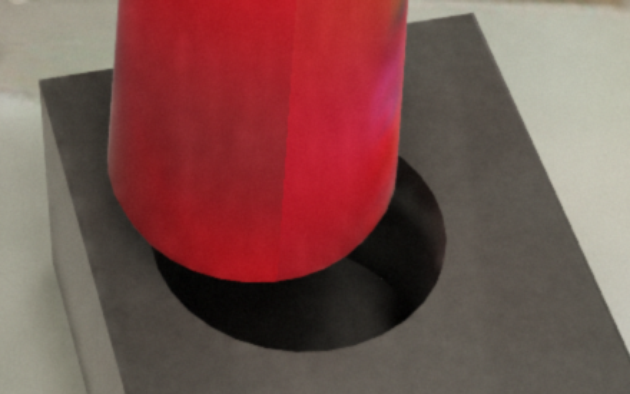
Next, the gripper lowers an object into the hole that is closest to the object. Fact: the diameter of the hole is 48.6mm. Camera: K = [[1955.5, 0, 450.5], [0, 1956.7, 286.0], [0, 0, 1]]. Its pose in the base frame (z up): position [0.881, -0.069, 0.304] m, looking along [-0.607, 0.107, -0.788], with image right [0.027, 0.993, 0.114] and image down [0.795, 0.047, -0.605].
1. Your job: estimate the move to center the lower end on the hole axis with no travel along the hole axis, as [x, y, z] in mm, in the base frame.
[8.5, 8.2, 0.0]

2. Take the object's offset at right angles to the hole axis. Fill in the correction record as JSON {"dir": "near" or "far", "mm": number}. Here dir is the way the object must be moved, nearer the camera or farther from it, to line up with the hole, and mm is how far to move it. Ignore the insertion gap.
{"dir": "near", "mm": 8.2}

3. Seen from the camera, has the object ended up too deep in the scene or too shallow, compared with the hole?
Too deep

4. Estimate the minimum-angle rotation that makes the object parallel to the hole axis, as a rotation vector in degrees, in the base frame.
[1, 1, 0]

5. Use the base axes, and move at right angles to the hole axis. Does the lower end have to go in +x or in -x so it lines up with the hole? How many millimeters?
8.5 mm +x

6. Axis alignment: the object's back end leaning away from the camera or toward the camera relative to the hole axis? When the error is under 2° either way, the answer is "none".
none

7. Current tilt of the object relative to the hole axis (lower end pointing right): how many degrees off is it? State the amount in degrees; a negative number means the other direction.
-1

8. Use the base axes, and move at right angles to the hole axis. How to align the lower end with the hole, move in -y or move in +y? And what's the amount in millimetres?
8.2 mm +y

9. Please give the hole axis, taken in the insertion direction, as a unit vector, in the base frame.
[0.00, 0.00, -1.00]

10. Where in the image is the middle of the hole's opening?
(299, 231)

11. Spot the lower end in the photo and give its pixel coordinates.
(252, 177)

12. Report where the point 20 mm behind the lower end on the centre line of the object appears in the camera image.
(258, 94)

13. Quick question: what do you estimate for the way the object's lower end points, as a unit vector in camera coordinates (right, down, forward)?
[-0.12, 0.61, 0.78]

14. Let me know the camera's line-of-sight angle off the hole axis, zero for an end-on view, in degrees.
39

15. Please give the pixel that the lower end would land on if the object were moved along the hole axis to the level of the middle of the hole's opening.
(251, 189)
